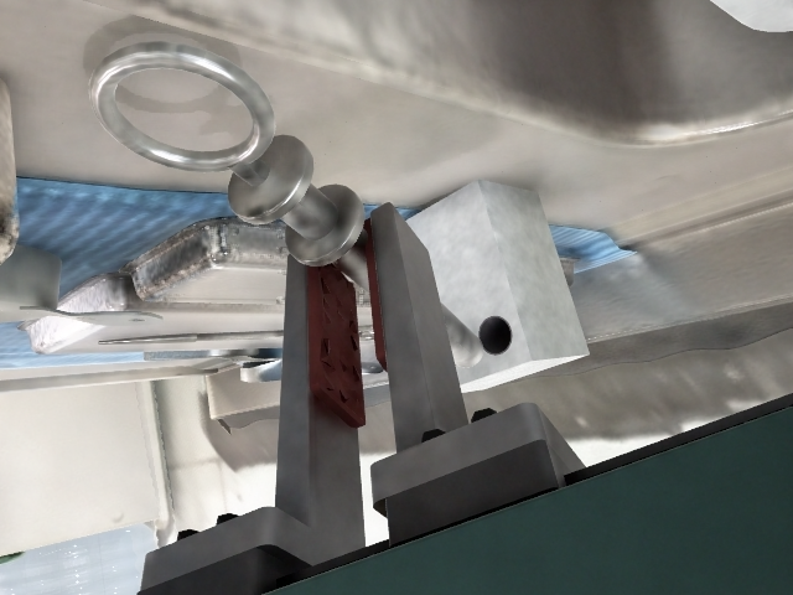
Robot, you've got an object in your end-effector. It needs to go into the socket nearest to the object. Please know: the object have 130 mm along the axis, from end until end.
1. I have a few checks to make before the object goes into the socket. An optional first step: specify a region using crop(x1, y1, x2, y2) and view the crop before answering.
crop(440, 280, 580, 420)
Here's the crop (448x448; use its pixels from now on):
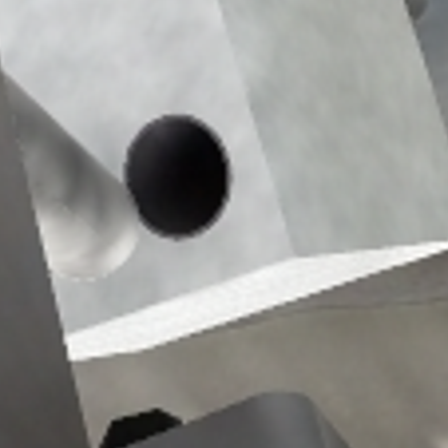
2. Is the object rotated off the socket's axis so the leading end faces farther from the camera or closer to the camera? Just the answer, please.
farther
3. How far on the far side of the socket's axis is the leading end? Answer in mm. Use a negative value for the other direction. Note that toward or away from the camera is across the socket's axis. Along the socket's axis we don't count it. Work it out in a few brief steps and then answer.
Leading end at (94, 233), socket at (176, 176)
Gap along the axis ≈ 18.6 mm
Pushed straight in, it lands at (210, 223)
Its miss has a component of 29.7 px closer to the camera
Scale that way ≈ 8.64 px/mm
Offset = 29.7 / 8.64 = 3.4 mm
Final answer: -3.4
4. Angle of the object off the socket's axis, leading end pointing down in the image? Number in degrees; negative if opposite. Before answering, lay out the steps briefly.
Leading end at (94, 233)
10 mm back along its center line: (48, 194)
If it were straight, that would be at (25, 239)
The difference has a component of 43.3 px up in the image
At about 11.57 px/mm, that's 43.3 / 11.57 = 3.7 mm
Its back end leans asin(3.7 / 10) = 22° that way, so its leading end points down in the image
Final answer: 22
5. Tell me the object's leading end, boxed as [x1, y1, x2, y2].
[44, 183, 146, 284]
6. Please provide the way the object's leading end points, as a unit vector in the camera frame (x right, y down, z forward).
[0.48, 0.40, 0.78]
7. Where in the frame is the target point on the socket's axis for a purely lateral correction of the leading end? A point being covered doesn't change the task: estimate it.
(60, 183)
